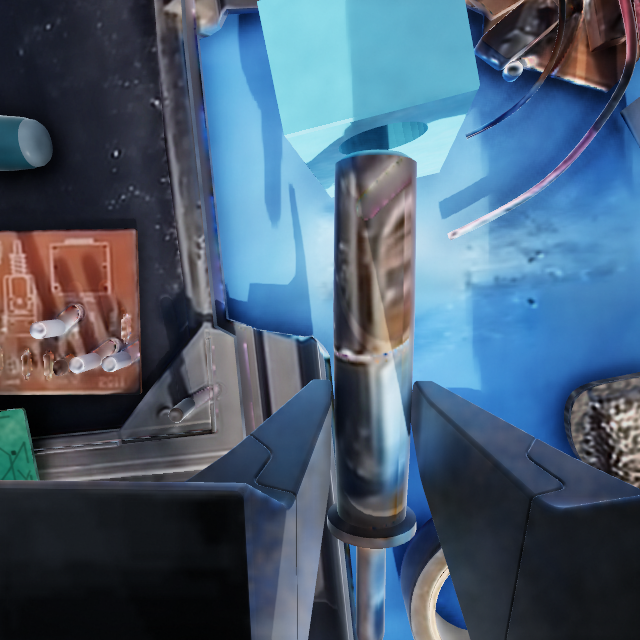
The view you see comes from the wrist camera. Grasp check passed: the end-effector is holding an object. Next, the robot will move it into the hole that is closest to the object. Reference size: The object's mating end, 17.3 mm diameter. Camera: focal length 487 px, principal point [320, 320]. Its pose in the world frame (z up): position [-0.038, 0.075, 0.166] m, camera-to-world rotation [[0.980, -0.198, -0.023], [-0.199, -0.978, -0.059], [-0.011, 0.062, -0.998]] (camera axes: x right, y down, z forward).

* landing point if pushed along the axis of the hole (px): [371, 135]
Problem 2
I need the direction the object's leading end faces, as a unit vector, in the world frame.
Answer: [0.20, 0.98, 0.02]
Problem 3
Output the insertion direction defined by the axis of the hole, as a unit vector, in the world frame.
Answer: [0.00, 1.00, 0.00]
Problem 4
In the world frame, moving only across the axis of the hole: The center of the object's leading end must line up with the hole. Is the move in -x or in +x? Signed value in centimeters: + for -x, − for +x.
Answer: -0.31
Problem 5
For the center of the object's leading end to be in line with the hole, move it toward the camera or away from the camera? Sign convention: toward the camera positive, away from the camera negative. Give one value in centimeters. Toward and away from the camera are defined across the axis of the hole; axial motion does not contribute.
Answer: -0.56
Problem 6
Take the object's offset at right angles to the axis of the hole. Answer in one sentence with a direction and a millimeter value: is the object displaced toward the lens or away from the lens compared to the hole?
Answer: It is displaced 5.6 mm toward the lens.
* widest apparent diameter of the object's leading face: 82 px
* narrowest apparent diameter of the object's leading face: 20 px
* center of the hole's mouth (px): [382, 139]
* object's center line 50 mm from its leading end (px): [372, 391]
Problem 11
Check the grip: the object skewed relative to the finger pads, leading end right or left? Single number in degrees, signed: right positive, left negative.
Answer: 0
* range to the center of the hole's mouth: 11.5 cm
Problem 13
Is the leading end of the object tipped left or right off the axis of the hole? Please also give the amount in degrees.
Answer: right, 12°
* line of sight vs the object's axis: 77°
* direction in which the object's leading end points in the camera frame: [0.00, -1.00, -0.09]
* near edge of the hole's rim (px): [380, 126]
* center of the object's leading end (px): [375, 157]
